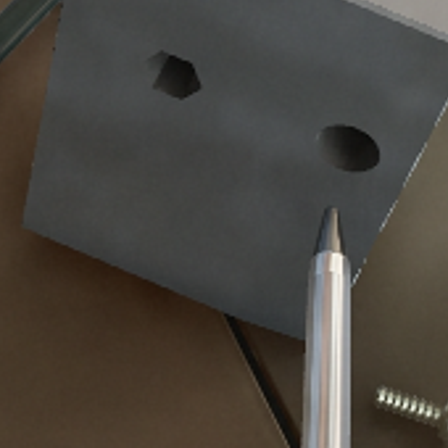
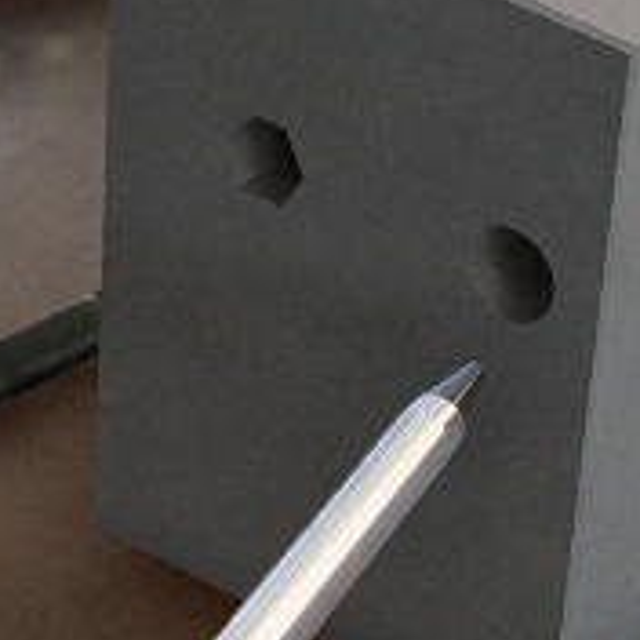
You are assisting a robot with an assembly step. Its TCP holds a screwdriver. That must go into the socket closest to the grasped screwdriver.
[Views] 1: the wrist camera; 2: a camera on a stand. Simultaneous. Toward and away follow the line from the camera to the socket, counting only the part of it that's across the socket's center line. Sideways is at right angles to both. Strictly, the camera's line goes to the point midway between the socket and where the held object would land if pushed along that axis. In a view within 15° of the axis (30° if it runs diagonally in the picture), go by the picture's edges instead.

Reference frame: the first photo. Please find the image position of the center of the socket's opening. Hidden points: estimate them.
(347, 149)
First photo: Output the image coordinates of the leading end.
(330, 209)
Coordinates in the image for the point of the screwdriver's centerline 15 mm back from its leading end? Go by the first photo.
(328, 332)
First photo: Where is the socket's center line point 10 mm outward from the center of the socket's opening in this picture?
(320, 222)
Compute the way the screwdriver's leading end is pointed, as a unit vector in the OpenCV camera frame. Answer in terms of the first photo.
[0.02, -0.63, 0.78]
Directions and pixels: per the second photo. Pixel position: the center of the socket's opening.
(509, 274)
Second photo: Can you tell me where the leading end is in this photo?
(475, 370)
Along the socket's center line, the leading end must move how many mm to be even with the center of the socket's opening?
4 mm
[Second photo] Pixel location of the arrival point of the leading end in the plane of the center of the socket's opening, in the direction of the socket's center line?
(513, 342)
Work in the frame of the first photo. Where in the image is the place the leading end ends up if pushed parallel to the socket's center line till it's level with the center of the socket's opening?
(341, 180)
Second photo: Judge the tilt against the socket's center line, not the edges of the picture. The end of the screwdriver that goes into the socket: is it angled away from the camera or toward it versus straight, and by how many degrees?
Away from the camera, 13°
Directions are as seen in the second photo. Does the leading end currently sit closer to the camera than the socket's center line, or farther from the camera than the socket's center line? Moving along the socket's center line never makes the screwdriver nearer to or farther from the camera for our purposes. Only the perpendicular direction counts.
Farther
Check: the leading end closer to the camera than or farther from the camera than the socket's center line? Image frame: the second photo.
Farther
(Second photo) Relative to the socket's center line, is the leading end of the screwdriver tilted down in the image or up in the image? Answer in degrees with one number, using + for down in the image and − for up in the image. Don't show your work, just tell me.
-9
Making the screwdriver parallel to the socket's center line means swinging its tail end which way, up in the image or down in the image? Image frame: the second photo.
Up
